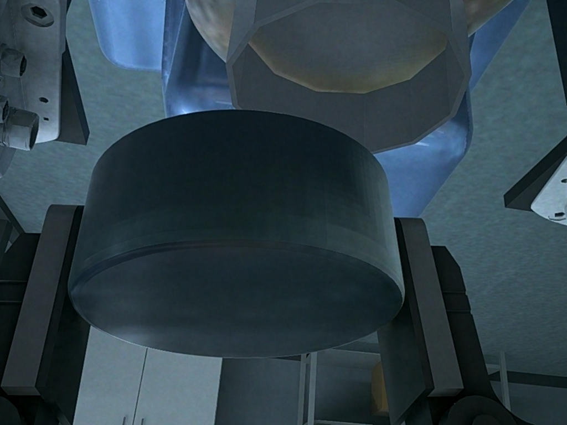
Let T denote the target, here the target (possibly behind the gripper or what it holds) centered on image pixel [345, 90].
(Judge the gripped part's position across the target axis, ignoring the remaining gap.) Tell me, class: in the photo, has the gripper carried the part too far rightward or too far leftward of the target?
It has carried it too far leftward.

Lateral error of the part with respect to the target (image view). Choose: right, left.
Left

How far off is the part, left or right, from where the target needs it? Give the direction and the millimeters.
20.5 mm left

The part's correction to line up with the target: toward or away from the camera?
Toward

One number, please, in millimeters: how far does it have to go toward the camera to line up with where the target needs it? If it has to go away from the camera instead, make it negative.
+2.6 mm

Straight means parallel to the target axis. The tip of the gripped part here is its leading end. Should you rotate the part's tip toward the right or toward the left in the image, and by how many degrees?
Toward the right, 5°

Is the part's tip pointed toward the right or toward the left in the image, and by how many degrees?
Toward the left, 5°

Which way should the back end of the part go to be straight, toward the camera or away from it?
Away from the camera, by 3°.
